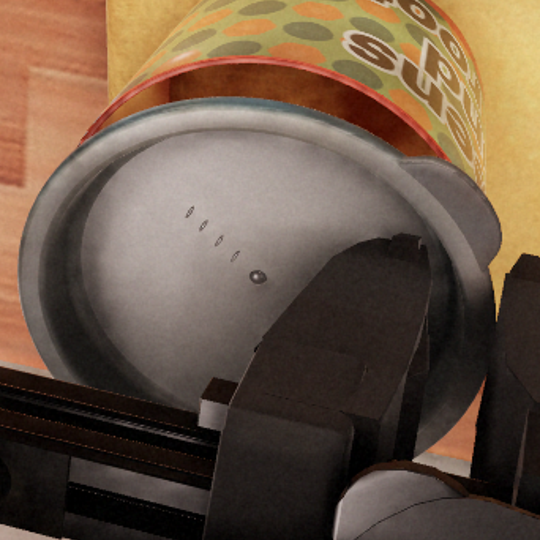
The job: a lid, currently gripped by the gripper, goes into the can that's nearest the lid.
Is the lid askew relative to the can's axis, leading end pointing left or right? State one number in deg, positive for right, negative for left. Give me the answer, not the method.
-3
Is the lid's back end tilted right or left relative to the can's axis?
right
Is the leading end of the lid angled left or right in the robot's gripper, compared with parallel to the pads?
left
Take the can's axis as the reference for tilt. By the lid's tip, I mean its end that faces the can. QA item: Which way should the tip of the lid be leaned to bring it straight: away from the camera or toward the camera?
The tip should be leaned 5° away from the camera.
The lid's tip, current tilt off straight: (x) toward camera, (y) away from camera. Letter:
x
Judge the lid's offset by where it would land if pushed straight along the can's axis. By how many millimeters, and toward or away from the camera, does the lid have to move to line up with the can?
1.6 mm toward the camera.
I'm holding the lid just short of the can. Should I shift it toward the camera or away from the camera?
I should shift it toward the camera.
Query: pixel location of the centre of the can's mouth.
(264, 259)
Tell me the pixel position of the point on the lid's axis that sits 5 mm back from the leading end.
(253, 307)
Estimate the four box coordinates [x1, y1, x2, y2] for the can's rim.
[61, 65, 476, 434]
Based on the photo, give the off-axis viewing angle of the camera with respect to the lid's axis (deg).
42
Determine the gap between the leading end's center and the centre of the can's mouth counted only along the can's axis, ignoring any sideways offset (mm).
3.2
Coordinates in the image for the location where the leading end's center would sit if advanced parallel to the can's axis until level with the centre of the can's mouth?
(265, 269)
